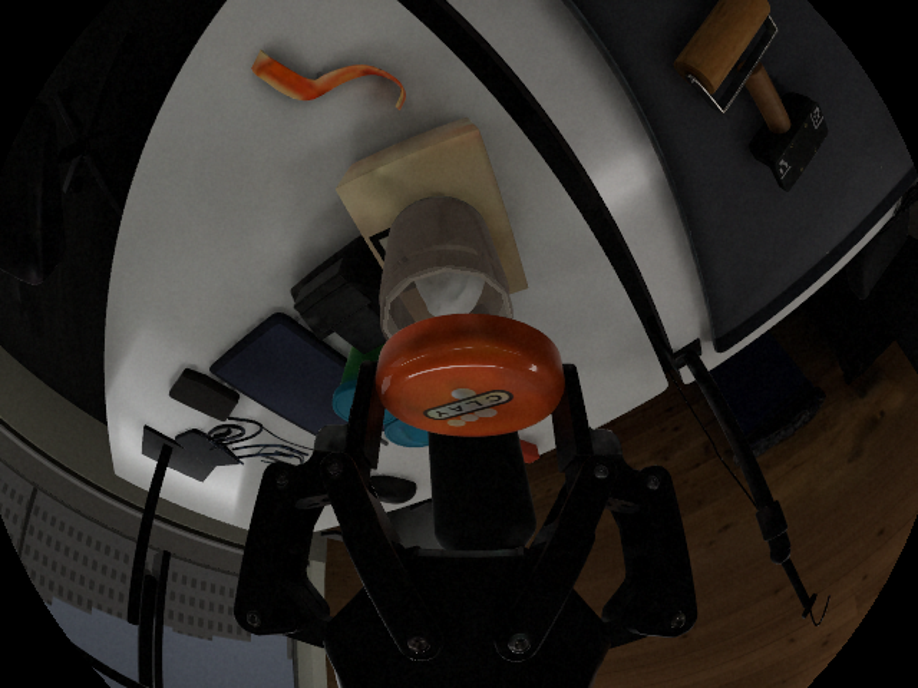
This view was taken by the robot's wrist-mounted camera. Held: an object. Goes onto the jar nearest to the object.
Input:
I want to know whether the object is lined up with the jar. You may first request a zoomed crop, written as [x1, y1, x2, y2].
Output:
[250, 240, 600, 590]
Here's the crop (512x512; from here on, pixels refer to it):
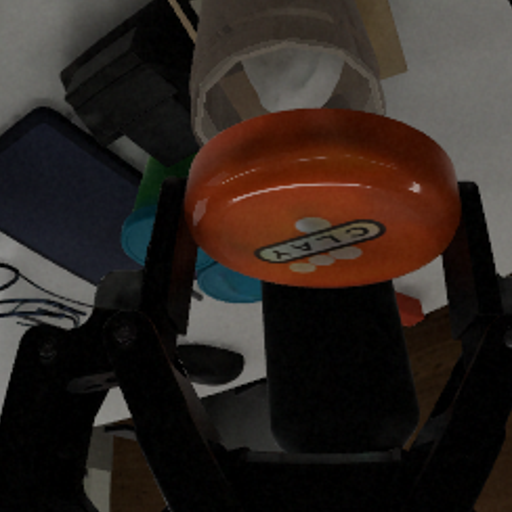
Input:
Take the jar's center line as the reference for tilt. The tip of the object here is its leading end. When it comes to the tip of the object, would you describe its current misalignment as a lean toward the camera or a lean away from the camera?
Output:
Toward
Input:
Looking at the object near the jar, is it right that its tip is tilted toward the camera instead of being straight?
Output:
Yes
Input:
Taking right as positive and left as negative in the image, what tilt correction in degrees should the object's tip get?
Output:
-7.9°
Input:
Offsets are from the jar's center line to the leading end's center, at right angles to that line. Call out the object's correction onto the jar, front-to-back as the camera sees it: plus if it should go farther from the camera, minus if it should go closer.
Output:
+9.3 mm
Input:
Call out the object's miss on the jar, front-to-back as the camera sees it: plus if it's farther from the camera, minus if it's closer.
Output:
-9.3 mm
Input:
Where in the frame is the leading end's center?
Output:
(322,194)
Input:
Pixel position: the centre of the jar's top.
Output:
(290,122)
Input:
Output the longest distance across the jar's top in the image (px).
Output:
187 px
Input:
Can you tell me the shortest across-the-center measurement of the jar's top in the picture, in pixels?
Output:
139 px
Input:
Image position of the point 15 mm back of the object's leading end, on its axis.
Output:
(321,243)
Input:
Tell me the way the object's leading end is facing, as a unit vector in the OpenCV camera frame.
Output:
[0.03, -0.81, 0.59]
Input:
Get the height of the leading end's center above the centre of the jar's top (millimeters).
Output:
40.6 mm
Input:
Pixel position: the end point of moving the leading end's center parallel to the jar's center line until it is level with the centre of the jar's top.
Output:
(307,99)
